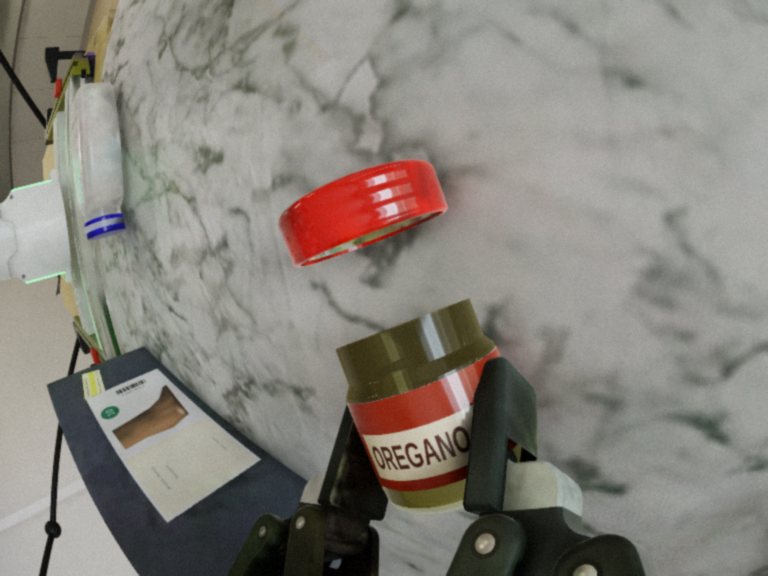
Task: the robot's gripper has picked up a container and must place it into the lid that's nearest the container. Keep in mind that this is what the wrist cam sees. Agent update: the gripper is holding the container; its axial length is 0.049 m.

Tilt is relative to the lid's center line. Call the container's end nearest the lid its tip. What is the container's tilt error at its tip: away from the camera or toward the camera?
The tip is off by 11° away from the camera.

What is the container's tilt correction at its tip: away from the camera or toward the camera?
The tip needs 11° toward the camera.
